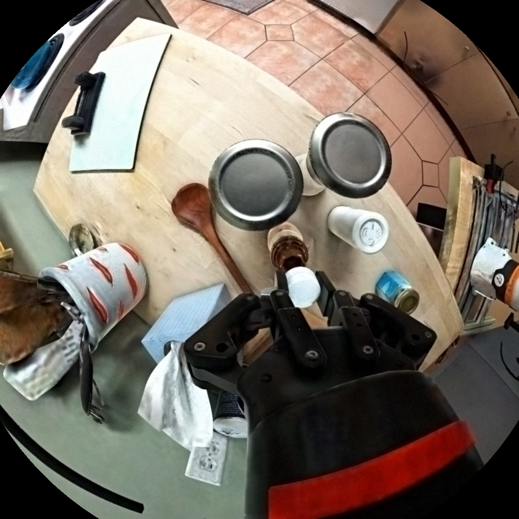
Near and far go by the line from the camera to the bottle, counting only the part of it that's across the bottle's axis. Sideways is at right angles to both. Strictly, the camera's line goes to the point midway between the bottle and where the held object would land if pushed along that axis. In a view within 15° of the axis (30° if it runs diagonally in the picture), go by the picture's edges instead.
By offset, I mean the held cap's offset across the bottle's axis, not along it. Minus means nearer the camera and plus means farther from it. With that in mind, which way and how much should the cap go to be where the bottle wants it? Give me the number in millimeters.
-5.2 mm
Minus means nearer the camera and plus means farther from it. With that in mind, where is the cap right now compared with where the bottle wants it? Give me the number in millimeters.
+5.2 mm
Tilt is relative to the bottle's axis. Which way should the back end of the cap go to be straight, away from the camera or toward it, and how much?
Toward the camera, 5 degrees.
